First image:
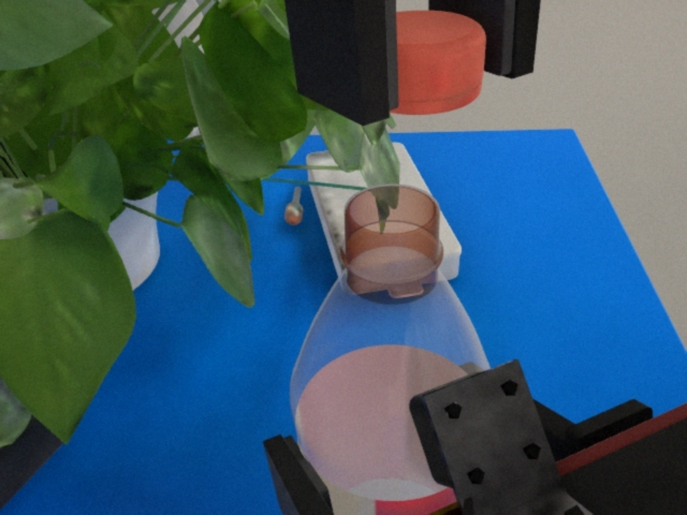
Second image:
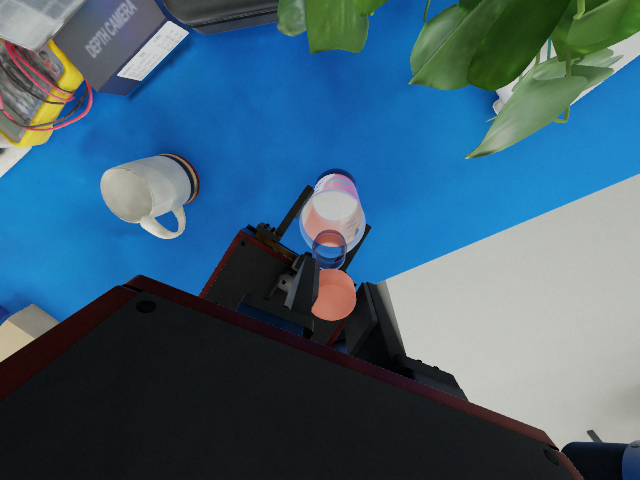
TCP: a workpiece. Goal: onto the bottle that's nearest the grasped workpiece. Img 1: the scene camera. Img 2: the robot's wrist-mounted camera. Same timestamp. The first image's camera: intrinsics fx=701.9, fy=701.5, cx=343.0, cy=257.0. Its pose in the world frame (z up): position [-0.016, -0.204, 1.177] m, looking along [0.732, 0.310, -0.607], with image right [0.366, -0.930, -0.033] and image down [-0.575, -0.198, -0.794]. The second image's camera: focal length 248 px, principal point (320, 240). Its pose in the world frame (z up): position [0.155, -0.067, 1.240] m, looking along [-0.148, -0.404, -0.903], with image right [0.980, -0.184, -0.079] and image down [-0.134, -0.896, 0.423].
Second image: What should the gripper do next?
Shift the workpiece 4 mm left and 5 mm toward the camera. Then slide it straight on.
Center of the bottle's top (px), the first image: (391, 208)
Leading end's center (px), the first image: (417, 90)
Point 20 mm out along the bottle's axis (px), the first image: (392, 141)
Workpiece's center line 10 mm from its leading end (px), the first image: (418, 48)
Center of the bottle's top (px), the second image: (328, 256)
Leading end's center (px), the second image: (331, 288)
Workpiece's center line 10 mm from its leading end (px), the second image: (331, 297)
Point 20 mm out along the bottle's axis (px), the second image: (327, 270)
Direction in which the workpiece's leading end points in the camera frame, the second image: [0.05, -0.39, 0.92]
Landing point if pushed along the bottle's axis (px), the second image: (332, 262)
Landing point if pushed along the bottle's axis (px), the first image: (413, 207)

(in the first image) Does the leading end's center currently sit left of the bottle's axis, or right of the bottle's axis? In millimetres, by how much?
6 mm right
